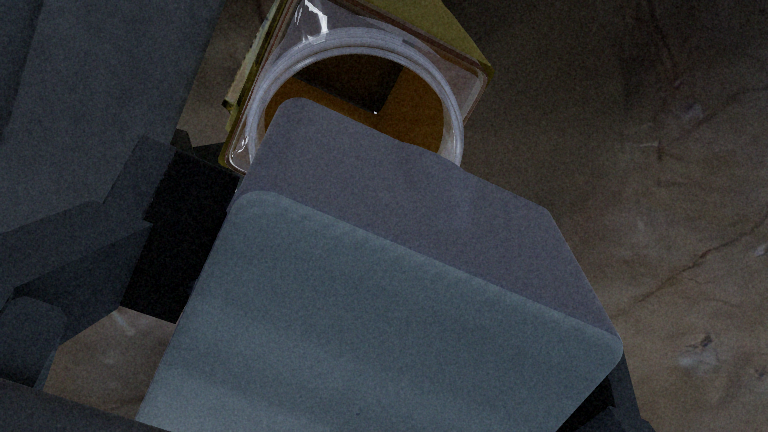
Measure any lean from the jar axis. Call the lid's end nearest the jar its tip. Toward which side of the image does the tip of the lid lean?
Right
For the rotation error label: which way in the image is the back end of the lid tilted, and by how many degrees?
Left, 3°
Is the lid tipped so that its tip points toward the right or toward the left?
Its tip points toward the right.
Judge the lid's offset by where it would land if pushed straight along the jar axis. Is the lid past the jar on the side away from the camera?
Yes
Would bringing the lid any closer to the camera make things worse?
No
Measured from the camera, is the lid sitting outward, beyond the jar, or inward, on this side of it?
Outward
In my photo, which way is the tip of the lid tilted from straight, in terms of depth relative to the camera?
Toward the camera
